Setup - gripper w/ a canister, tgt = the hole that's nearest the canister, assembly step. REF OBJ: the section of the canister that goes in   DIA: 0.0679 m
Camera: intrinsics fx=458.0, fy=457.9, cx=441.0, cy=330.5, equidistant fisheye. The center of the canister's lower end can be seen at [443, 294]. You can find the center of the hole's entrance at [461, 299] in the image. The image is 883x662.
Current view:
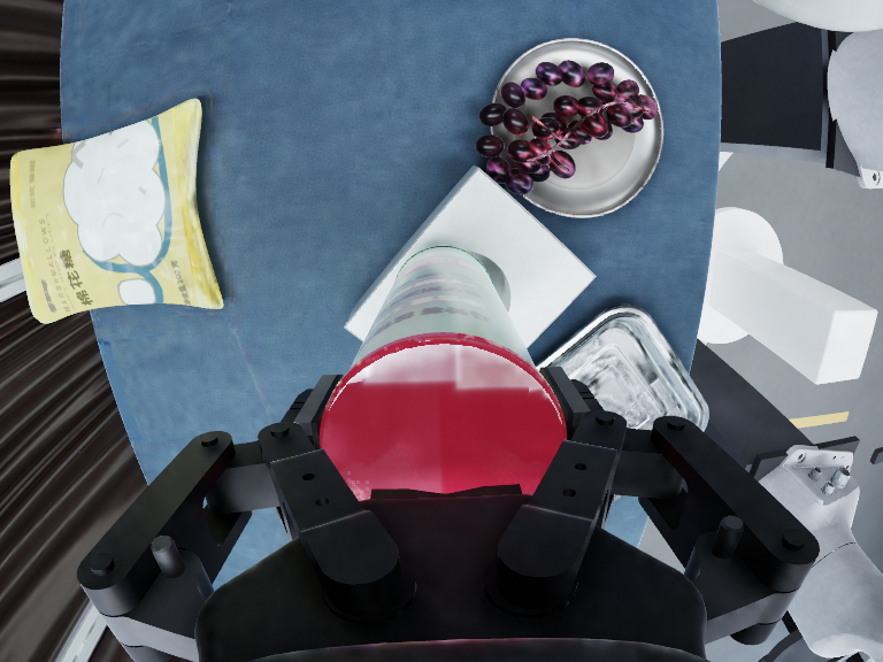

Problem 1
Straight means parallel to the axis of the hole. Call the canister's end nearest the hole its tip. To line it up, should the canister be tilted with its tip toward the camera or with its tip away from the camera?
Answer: Tilt it 5° with its tip toward the camera.
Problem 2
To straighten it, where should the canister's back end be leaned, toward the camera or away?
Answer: It should be leaned away from the camera.
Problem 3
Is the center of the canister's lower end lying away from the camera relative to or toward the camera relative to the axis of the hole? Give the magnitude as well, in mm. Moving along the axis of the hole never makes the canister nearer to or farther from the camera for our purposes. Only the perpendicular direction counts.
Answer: toward, 5.9 mm
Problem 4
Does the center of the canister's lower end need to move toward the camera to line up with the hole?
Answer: no
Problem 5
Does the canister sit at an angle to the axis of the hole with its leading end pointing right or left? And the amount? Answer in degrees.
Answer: 0°
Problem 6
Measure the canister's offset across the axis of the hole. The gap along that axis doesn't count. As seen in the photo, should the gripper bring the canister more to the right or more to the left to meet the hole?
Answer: It should bring it more to the right.
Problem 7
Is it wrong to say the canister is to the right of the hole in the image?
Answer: Yes
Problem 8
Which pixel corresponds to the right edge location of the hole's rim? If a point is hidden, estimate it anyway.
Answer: [511, 295]
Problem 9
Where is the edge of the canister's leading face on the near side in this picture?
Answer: [438, 245]
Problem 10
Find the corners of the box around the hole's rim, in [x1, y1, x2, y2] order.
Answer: [411, 250, 511, 345]
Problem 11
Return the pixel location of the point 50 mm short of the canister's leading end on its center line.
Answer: [443, 313]
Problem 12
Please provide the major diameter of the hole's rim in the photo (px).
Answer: 100 px
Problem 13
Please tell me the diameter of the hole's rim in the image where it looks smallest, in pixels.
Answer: 94 px
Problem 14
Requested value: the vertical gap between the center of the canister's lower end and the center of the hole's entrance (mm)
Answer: 3.8 mm
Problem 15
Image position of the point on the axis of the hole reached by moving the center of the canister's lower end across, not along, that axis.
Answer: [461, 301]
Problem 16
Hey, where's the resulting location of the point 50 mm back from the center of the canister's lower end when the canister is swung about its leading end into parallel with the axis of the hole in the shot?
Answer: [443, 321]
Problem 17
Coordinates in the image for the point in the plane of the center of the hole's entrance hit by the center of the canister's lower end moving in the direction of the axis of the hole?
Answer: [443, 293]
